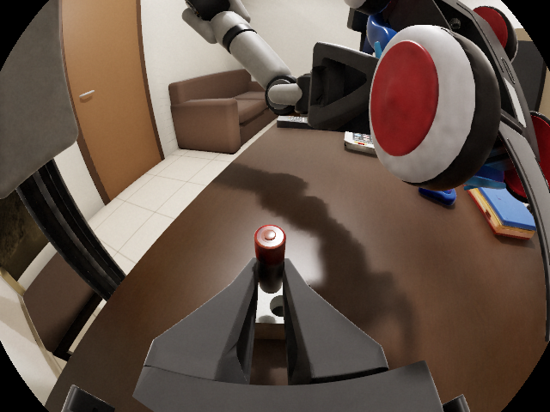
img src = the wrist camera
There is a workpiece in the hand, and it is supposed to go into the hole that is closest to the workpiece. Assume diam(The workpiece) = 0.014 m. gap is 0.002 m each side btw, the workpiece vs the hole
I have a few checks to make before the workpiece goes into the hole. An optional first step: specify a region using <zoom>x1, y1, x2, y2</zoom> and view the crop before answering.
<zoom>240, 210, 360, 330</zoom>
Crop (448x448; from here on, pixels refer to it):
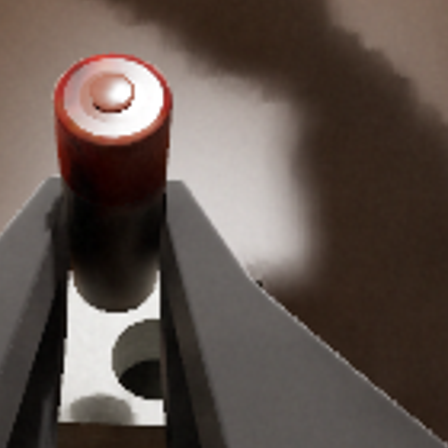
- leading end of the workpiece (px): [115, 276]
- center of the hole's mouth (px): [157, 358]
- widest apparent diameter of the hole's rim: 94 px
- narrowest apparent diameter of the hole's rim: 83 px
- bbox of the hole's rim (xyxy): [110, 317, 204, 401]
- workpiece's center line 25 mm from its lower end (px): [113, 201]
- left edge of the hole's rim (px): [110, 358]
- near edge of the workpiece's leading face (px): [114, 315]
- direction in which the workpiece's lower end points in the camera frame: [-0.01, 0.72, 0.69]
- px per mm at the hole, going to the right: 5.2
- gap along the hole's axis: 0.028 m
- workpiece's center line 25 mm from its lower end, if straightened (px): [111, 190]
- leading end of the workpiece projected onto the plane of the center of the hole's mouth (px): [118, 344]
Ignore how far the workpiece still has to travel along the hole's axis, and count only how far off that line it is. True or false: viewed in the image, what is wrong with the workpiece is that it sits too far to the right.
False
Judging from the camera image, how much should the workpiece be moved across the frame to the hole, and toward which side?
8 mm toward the right
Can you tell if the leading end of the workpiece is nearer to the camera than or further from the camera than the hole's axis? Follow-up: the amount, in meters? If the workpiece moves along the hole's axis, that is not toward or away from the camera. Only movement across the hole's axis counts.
0.003 m further
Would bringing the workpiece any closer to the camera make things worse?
No
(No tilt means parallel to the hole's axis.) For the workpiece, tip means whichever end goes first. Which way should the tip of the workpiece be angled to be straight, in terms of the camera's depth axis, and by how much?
Toward the camera, 4°
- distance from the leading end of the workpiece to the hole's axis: 0.008 m
